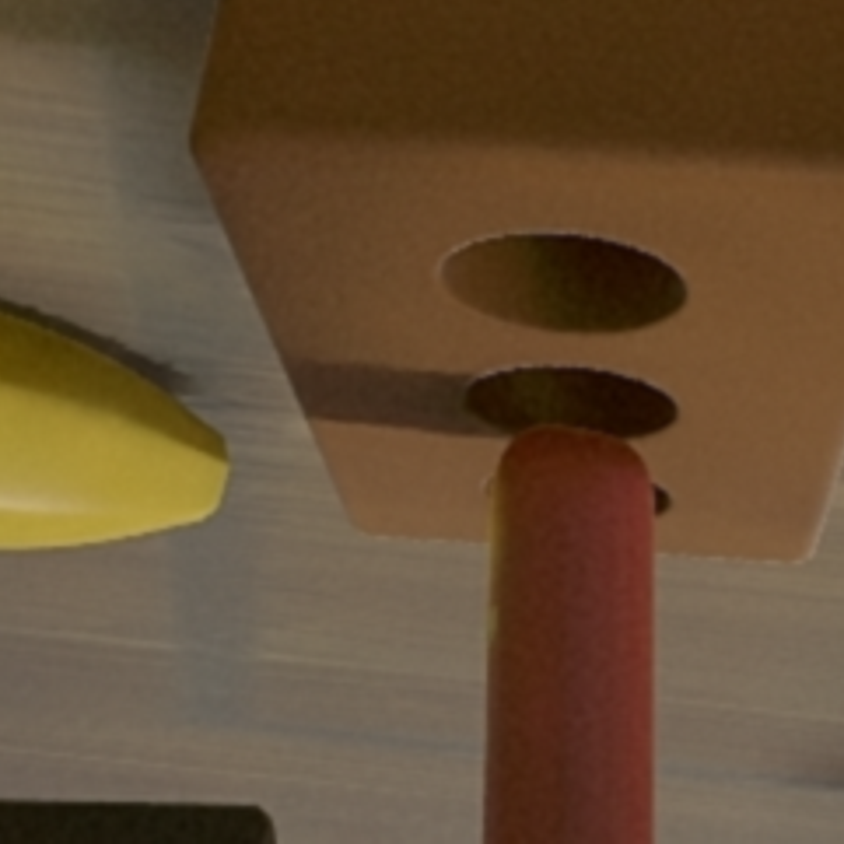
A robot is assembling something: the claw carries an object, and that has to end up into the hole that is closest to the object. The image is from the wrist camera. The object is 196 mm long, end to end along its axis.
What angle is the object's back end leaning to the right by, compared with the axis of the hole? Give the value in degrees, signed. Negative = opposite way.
-1
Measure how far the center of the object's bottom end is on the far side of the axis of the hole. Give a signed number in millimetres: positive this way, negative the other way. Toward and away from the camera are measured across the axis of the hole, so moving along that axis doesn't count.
+2
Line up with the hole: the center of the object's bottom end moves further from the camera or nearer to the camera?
Nearer
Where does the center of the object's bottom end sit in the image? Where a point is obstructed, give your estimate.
(572, 437)
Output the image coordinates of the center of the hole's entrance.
(570, 405)
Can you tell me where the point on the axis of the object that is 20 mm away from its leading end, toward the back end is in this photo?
(552, 652)
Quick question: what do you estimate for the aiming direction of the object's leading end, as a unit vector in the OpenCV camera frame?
[0.09, -0.80, 0.59]
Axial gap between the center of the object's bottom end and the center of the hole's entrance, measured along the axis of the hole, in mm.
2 mm
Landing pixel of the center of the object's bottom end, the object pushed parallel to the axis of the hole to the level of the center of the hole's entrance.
(574, 413)
